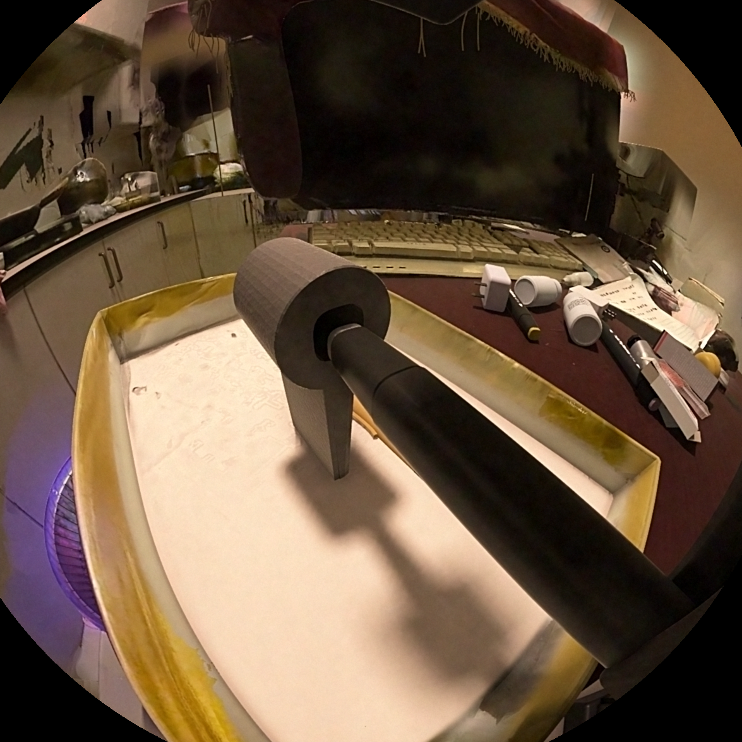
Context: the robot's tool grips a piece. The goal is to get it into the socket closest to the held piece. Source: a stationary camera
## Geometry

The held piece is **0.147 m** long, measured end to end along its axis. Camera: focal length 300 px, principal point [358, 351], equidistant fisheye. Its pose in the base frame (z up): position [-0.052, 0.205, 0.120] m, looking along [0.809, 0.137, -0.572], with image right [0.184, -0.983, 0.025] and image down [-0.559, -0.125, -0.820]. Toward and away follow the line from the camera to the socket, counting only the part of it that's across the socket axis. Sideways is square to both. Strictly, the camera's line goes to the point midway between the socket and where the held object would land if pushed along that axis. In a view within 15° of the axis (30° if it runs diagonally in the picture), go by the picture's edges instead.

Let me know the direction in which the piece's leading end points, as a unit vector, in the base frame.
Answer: [0.75, 0.66, -0.02]
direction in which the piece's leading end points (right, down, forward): [-0.51, -0.49, 0.71]
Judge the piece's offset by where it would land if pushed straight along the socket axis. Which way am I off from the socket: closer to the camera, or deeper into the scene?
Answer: Deeper into the scene.
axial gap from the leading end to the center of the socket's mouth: 0.23 cm
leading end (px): [344, 341]
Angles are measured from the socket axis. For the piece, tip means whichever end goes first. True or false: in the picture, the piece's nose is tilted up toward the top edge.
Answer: True
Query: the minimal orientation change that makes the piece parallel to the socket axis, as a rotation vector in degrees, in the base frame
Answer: [1, -1, 6]
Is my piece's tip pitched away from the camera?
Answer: Yes.
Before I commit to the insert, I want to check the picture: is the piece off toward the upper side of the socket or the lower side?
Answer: It's off toward the lower side in the picture.
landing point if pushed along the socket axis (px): [339, 338]
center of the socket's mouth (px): [339, 333]
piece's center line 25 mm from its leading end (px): [398, 394]
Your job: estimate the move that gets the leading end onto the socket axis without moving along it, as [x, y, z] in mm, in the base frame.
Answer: [0.0, 0.0, 1.6]
